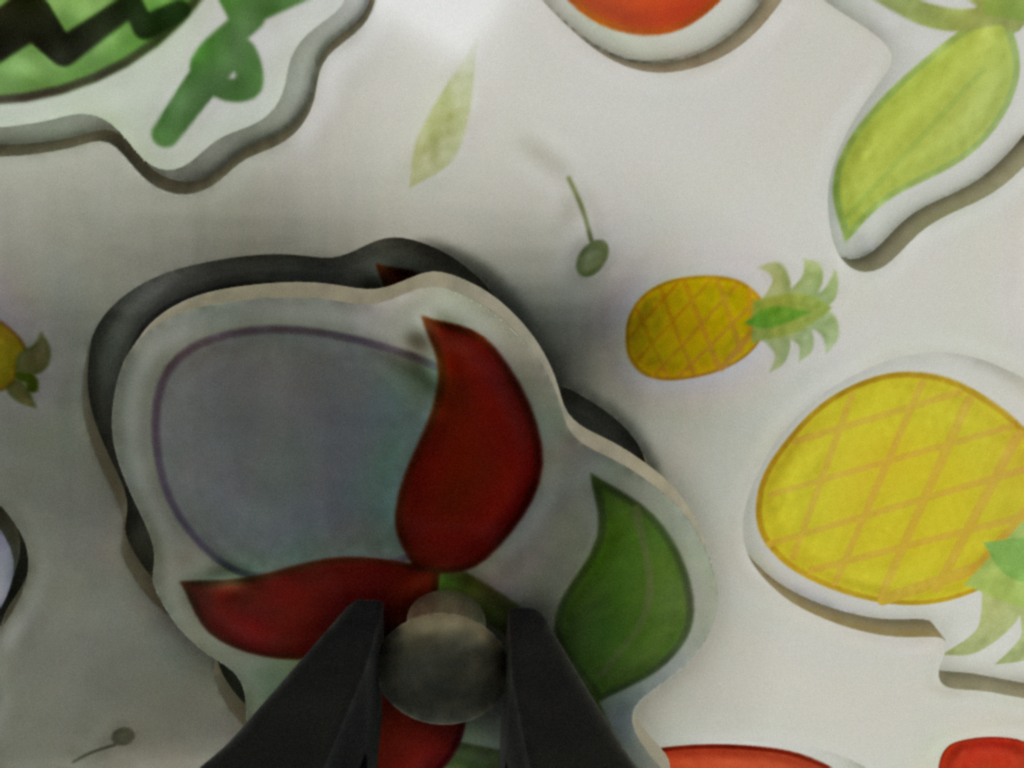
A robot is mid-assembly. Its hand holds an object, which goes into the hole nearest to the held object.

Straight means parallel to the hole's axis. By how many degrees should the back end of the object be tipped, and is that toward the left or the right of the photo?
10°, toward the right.
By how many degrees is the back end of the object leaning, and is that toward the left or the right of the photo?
10°, toward the left.
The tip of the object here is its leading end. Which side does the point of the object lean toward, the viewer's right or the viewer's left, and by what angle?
The viewer's right, 10°
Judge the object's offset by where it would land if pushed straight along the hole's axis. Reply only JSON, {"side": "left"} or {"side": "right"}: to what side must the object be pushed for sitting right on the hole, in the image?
{"side": "left"}
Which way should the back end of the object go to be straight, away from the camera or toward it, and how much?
Away from the camera, 3 degrees.
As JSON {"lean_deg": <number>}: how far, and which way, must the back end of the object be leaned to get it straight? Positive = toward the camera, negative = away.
{"lean_deg": -3}
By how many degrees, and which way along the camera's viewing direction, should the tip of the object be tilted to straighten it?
3° toward the camera
